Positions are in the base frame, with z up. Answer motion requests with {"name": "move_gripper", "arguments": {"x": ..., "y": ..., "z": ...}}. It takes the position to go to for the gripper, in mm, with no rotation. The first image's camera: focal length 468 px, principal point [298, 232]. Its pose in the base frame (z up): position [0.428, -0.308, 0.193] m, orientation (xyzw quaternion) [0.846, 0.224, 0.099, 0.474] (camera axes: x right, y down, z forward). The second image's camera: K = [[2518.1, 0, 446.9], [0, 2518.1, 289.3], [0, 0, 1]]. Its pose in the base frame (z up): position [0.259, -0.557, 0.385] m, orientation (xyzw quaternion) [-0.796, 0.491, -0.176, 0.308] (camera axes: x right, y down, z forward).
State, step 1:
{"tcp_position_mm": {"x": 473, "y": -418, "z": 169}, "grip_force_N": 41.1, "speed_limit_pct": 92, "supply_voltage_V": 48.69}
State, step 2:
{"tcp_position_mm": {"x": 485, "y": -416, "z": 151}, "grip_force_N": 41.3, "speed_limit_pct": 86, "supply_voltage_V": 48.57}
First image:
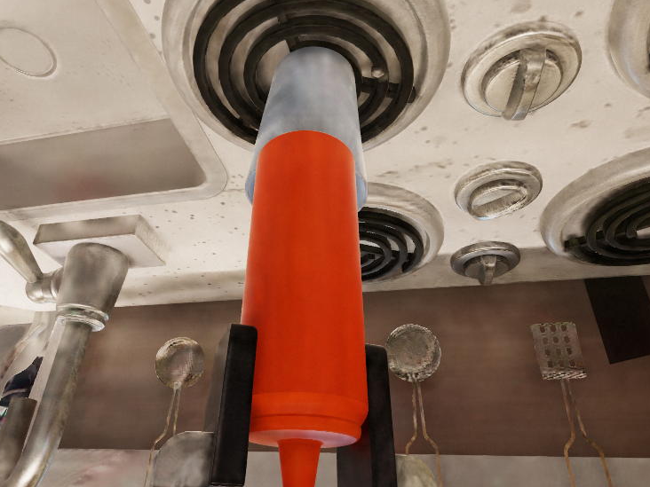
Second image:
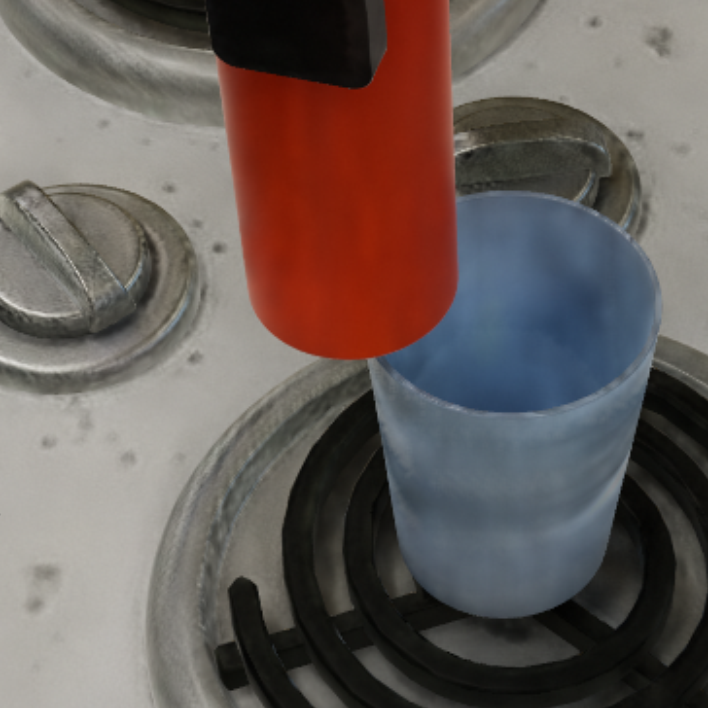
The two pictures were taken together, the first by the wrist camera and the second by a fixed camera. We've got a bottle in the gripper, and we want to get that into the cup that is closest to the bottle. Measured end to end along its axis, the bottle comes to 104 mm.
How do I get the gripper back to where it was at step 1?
{"name": "move_gripper", "arguments": {"x": 473, "y": -418, "z": 169}}

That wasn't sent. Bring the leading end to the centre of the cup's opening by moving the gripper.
{"name": "move_gripper", "arguments": {"x": 497, "y": -438, "z": 146}}
